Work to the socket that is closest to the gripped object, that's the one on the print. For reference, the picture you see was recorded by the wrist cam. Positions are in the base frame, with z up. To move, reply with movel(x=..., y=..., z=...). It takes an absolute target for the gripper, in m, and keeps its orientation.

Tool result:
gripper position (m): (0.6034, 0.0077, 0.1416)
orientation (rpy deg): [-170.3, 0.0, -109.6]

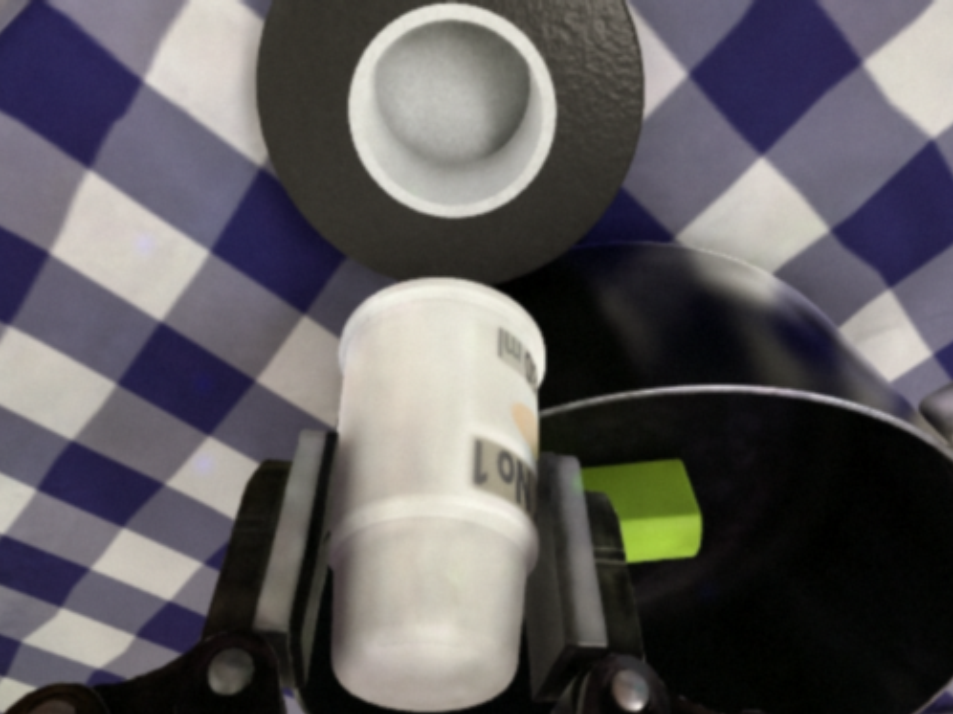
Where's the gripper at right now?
(0.6034, 0.0077, 0.1416)
